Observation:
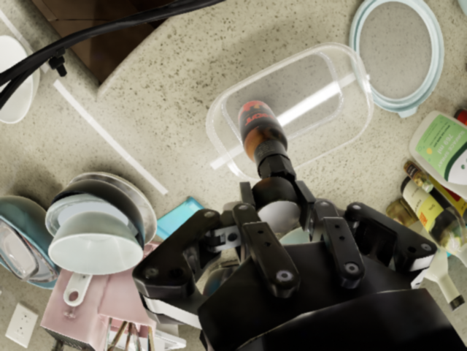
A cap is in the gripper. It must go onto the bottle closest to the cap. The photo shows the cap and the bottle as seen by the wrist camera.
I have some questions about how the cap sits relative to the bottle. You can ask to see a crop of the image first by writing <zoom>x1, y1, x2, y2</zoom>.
<zoom>200, 140, 300, 240</zoom>
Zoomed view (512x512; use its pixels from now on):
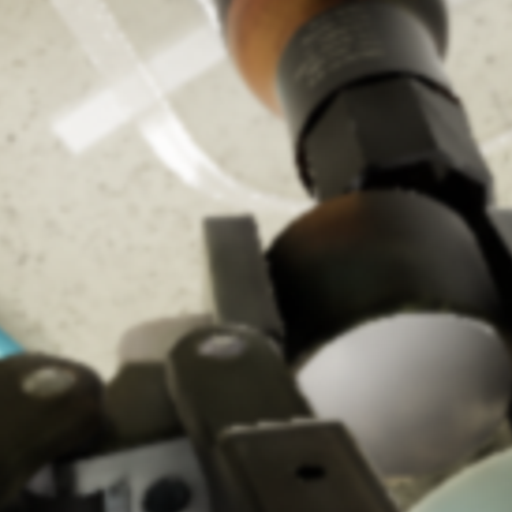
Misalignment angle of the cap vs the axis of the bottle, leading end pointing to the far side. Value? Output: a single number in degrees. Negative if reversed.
0
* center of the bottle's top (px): [413, 228]
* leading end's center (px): [367, 283]
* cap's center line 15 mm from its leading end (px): [385, 353]
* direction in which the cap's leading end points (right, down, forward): [-0.04, -0.56, 0.83]
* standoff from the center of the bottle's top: 9 mm
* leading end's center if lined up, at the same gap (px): [426, 266]
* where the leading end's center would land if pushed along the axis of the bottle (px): [356, 244]
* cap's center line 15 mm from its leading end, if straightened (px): [386, 352]
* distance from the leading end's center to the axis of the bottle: 9 mm
